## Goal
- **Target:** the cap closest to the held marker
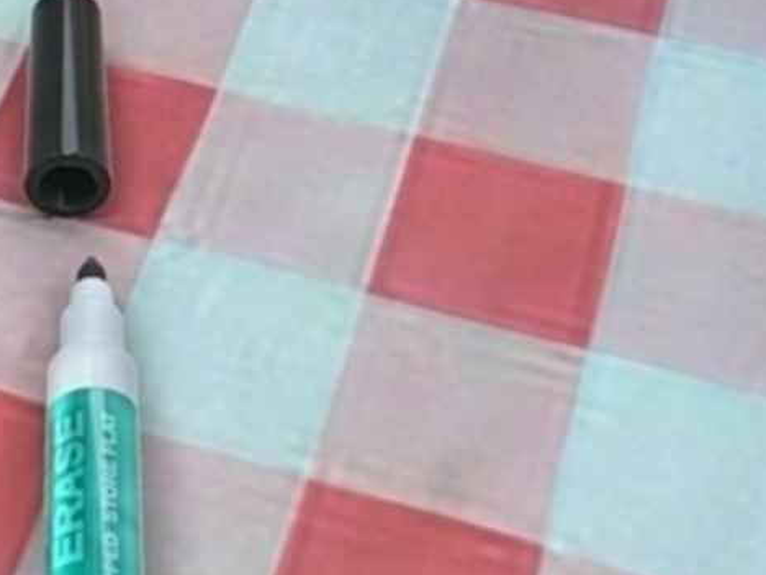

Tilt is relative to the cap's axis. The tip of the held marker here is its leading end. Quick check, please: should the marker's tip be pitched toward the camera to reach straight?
Yes
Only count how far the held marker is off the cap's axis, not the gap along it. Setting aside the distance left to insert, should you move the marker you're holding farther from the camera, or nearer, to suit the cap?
Farther
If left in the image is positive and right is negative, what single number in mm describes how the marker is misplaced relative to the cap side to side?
-4 mm
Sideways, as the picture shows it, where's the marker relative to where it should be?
Too far right
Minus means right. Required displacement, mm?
4 mm
